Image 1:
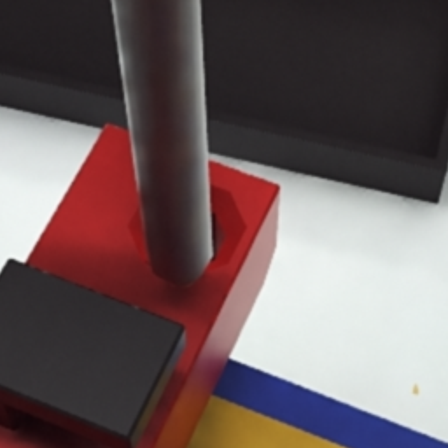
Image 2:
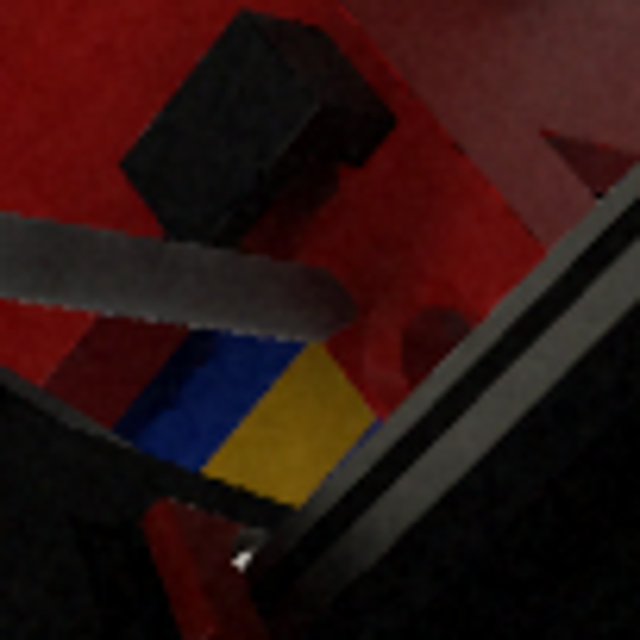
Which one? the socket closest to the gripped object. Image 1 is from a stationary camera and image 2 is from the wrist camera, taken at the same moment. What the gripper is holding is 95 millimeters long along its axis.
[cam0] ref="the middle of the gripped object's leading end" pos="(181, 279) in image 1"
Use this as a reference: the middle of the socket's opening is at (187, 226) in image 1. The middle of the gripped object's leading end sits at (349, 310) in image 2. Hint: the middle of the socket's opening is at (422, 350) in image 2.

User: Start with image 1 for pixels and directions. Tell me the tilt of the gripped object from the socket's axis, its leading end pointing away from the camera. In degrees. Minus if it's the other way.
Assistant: -1
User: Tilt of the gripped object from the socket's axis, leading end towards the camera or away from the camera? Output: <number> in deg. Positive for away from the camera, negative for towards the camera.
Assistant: -1
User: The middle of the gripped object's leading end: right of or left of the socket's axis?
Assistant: Left
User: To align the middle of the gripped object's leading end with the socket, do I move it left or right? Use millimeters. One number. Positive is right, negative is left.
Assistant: 0.9
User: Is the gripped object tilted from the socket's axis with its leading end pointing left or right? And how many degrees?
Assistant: 1° right
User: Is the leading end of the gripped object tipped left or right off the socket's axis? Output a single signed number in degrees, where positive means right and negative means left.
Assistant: 1
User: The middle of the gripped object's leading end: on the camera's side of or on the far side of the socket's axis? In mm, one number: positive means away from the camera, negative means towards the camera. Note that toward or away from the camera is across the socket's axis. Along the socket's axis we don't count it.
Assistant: -6.9
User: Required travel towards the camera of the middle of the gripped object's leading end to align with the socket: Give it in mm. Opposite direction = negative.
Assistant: -6.9
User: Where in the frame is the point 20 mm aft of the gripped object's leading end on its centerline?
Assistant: (171, 165)
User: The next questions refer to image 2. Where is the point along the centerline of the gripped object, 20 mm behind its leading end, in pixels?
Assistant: (191, 285)
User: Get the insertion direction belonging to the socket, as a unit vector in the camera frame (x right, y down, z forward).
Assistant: [0.72, 0.20, 0.66]
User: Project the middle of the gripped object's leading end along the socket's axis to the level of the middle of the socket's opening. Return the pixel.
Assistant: (359, 312)
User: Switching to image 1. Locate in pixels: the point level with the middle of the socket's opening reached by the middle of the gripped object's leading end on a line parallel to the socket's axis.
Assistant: (182, 285)
